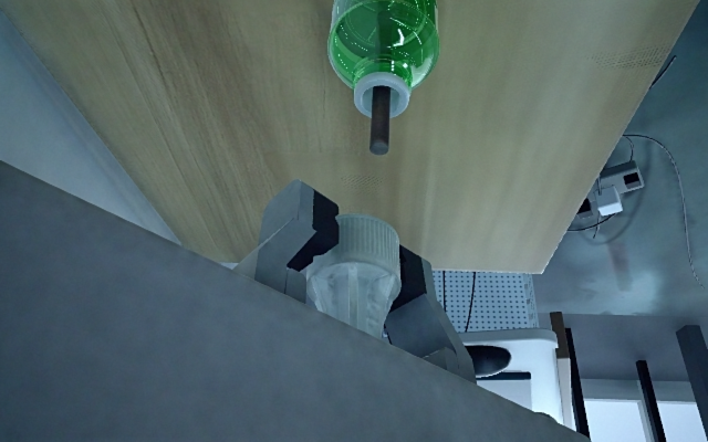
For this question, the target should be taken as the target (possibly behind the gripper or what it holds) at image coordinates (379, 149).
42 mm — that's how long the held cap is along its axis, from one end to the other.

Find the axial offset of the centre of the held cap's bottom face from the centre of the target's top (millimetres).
38
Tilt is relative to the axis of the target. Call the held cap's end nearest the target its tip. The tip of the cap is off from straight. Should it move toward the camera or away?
toward
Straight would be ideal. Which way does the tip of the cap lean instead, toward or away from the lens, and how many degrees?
Away from the lens, 10°
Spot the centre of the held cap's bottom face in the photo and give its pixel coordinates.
[353, 243]
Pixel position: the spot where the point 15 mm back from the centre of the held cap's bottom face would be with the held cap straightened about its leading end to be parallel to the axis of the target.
[350, 287]
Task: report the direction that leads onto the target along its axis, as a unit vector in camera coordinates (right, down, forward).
[0.06, -0.85, 0.53]
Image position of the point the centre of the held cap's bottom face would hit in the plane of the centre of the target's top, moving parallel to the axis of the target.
[359, 150]
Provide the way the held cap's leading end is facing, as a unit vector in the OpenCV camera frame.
[-0.01, -0.74, 0.67]
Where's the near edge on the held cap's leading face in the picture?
[353, 211]
